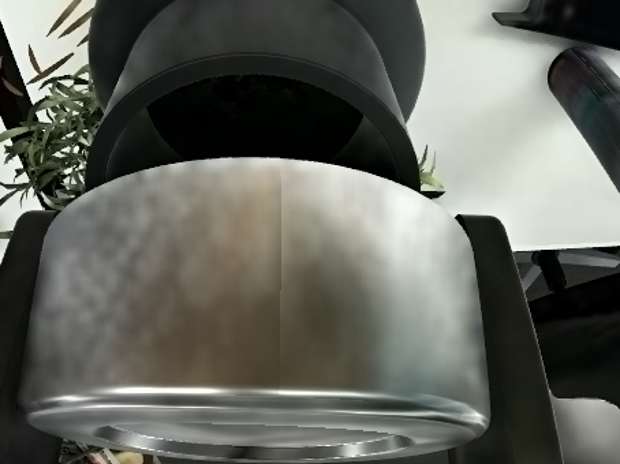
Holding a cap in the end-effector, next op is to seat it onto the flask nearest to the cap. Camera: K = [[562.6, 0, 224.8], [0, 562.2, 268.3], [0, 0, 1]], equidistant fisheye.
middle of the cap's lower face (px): (257, 277)
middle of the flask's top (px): (251, 208)
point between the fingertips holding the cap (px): (261, 233)
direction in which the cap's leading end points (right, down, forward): [0.05, -0.91, 0.40]
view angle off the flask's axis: 41°
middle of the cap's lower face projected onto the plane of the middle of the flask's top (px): (259, 224)
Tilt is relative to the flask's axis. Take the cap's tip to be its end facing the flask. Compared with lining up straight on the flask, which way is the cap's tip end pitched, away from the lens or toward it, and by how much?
Toward the lens, 19°
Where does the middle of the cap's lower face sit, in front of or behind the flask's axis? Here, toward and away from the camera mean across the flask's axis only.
behind
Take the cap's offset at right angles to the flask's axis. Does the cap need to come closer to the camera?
Yes.
